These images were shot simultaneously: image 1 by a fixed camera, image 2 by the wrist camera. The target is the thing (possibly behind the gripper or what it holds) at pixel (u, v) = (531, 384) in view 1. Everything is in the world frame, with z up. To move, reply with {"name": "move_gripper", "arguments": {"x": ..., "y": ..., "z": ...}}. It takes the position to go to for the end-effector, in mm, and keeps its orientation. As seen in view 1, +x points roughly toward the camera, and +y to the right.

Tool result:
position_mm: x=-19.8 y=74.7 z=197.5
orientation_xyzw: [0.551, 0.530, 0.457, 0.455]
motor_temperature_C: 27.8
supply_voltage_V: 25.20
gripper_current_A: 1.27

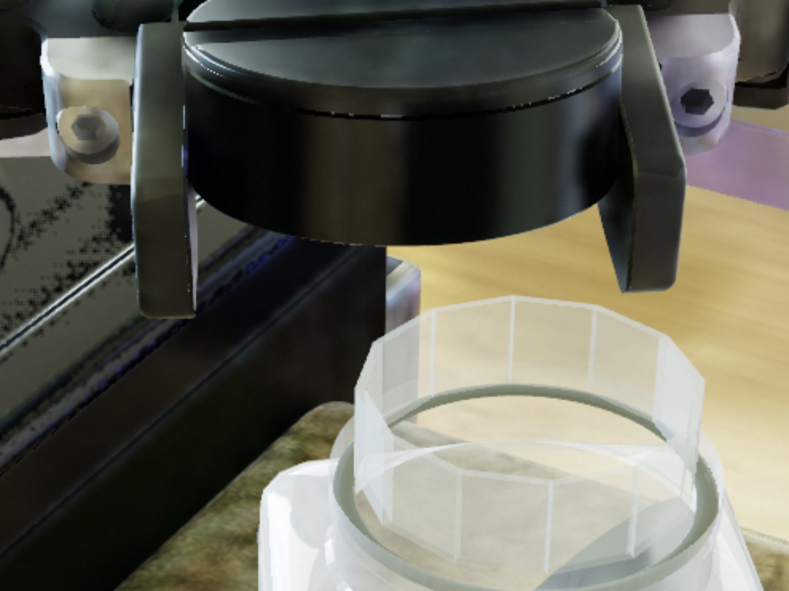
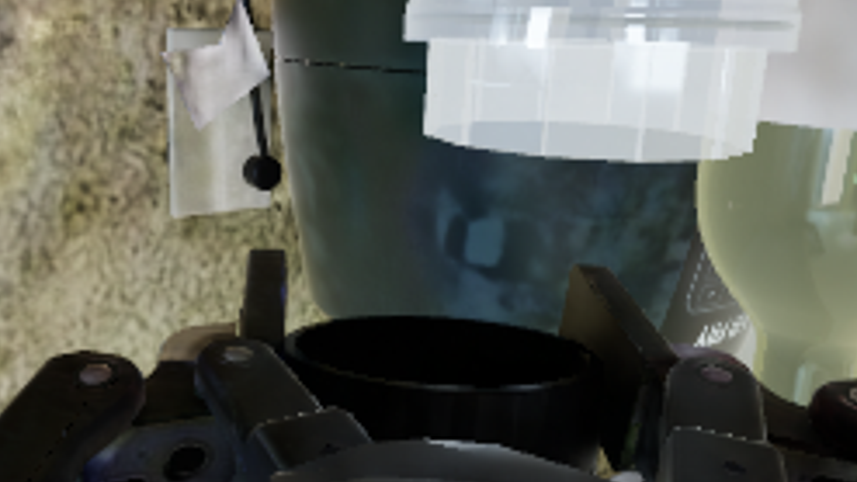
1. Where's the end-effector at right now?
x=-19.8 y=74.7 z=197.5
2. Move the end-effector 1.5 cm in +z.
{"name": "move_gripper", "arguments": {"x": -19.8, "y": 74.7, "z": 212.5}}
